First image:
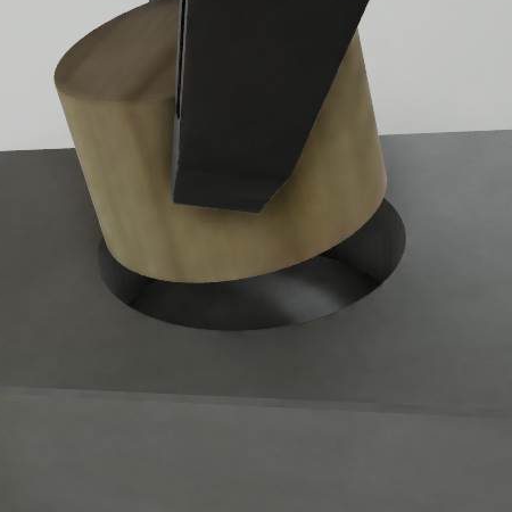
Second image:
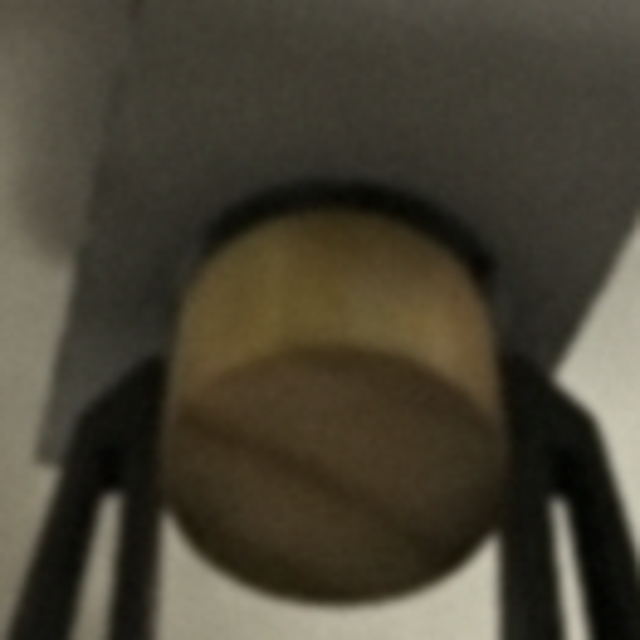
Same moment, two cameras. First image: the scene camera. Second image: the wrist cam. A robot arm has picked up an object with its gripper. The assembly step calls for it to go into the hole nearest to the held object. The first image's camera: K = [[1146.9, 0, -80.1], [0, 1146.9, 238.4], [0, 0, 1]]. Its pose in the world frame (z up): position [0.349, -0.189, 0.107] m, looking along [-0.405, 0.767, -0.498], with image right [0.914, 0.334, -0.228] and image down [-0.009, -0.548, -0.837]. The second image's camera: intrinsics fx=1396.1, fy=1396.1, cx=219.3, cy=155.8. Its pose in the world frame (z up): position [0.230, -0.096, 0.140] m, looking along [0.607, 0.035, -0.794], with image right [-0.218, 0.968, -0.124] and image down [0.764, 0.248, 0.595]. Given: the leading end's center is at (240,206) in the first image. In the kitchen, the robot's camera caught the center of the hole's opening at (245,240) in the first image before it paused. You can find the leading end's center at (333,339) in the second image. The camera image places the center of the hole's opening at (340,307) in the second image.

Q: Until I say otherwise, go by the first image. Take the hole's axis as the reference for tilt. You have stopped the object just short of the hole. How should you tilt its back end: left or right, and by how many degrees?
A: Right, 7°

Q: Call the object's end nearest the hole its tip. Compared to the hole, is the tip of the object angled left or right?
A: Right.

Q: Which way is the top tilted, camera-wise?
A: Away from the camera.

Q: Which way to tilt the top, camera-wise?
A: Toward the camera.

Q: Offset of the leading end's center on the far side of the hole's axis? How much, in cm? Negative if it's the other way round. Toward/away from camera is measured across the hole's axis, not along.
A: -0.05
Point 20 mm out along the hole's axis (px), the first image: (228,84)
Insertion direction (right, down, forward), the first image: [0.23, 0.84, 0.50]
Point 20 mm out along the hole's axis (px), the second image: (328,453)
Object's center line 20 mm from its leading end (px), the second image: (333,474)
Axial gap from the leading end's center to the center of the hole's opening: 0.49 cm
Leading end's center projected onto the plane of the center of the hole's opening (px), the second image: (336,306)
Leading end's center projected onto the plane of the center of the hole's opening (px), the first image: (244,242)
